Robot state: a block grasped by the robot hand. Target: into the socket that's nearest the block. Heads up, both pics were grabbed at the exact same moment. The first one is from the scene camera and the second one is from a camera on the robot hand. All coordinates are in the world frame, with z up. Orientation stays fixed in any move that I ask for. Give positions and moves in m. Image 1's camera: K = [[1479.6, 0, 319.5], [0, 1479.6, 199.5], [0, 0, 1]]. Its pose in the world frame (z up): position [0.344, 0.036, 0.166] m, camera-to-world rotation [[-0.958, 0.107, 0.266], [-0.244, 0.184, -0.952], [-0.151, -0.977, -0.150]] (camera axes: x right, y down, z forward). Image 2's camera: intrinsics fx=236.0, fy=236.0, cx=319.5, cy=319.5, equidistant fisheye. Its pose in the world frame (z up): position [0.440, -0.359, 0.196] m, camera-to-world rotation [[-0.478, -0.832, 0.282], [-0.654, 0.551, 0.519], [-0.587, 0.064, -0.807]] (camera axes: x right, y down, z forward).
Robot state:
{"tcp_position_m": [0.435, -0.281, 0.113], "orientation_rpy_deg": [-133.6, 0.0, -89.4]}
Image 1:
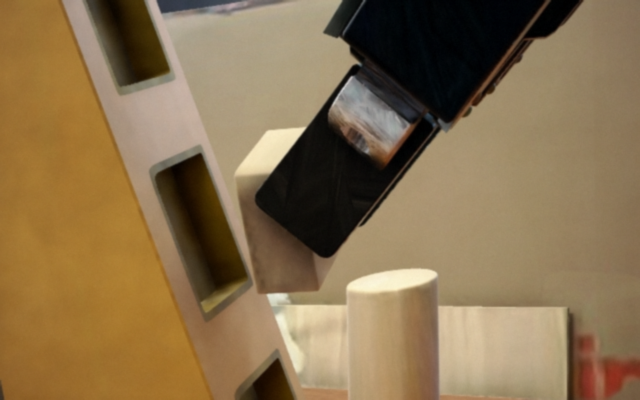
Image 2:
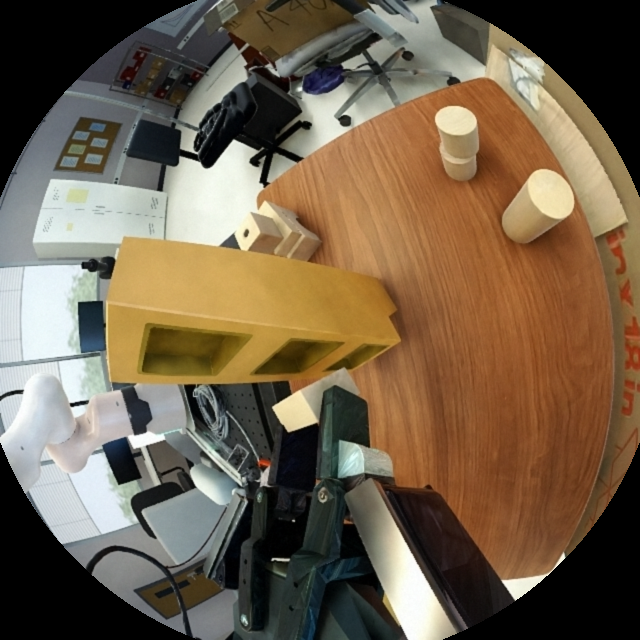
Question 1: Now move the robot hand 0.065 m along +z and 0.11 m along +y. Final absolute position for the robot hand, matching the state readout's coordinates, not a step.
[0.435, -0.171, 0.178]
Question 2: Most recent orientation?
[-133.6, 0.0, -89.4]
